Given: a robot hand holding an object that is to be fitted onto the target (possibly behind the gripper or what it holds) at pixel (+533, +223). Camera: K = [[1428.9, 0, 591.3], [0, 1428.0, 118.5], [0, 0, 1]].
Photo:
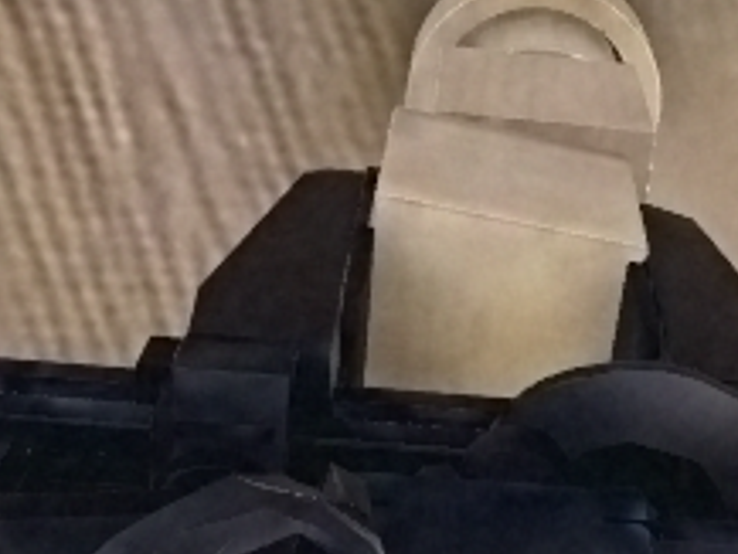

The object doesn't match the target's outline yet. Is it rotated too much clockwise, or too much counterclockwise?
It's rotated too much clockwise.
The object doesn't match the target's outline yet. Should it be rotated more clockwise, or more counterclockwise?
It should be rotated more counterclockwise.
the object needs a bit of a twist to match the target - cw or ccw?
ccw
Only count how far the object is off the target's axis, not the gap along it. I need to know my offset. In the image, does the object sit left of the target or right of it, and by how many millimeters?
Left of it, 6.0 mm
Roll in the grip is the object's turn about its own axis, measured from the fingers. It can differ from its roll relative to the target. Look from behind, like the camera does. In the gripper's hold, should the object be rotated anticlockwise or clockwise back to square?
It should be rotated anticlockwise by 7 degrees.
